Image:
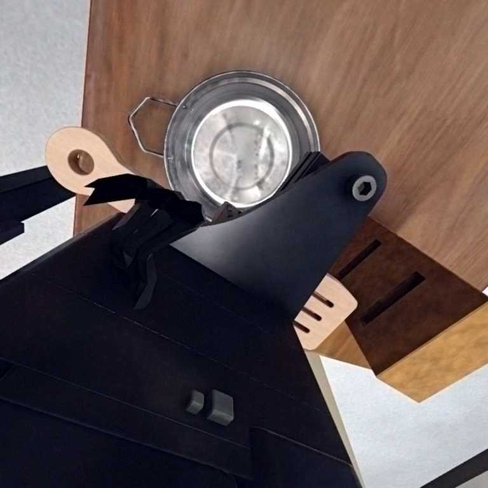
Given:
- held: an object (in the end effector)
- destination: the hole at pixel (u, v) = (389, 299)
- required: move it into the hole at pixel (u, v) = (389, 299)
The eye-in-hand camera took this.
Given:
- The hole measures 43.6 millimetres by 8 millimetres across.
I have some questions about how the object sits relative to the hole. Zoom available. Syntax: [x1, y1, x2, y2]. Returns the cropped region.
[228, 190, 488, 450]
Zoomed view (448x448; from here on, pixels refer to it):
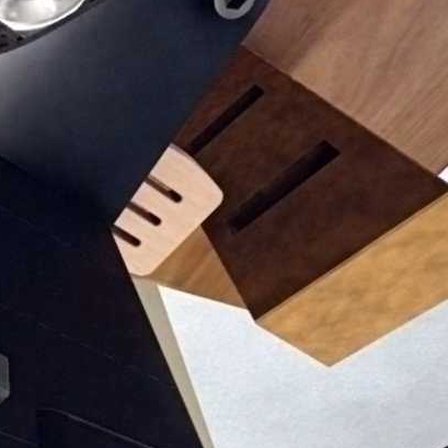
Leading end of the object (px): (180, 232)
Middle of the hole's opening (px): (277, 188)
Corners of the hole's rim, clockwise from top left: (223, 219), (324, 139), (341, 153), (233, 236)
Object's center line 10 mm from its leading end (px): (159, 218)
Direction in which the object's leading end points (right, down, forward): [0.79, 0.55, 0.27]
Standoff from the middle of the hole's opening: 24.3 mm
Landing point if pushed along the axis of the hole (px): (229, 264)
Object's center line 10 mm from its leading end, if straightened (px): (159, 219)
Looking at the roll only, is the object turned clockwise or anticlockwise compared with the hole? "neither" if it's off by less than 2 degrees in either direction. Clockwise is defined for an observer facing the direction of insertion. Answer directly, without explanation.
Anticlockwise
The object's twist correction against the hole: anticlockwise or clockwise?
The twist correction is clockwise.
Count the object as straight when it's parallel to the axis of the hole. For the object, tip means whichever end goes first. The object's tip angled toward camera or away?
toward
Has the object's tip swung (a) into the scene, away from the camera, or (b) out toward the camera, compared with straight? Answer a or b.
b
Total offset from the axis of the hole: 30.5 mm
